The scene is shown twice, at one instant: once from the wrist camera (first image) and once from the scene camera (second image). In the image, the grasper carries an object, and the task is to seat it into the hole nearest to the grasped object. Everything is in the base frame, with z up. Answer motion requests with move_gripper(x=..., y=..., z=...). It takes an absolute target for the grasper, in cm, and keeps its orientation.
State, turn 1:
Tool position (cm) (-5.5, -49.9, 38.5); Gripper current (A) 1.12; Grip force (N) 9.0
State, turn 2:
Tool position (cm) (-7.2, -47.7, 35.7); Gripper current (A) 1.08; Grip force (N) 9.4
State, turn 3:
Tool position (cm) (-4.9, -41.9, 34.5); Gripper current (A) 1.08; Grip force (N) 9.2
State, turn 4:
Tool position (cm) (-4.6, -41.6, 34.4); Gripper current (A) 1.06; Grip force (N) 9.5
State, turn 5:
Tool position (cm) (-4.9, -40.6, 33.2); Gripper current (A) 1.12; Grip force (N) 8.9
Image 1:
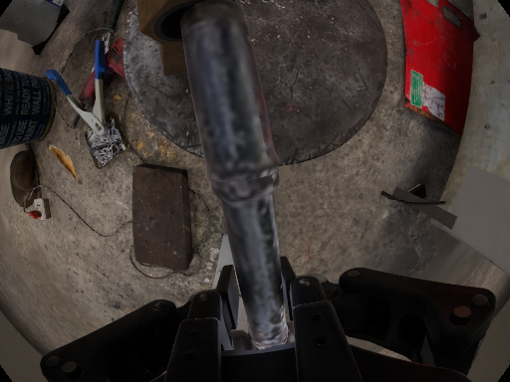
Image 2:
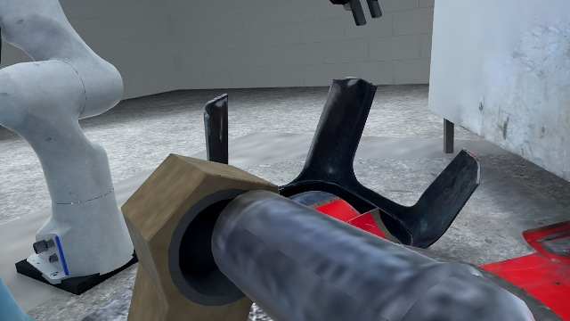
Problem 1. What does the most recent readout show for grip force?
8.9 N
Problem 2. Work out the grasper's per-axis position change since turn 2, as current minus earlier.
(2.3, 7.1, -2.5)
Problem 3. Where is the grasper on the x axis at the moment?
-4.9 cm
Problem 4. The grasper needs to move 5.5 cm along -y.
move_gripper(x=-4.9, y=-46.1, z=33.2)
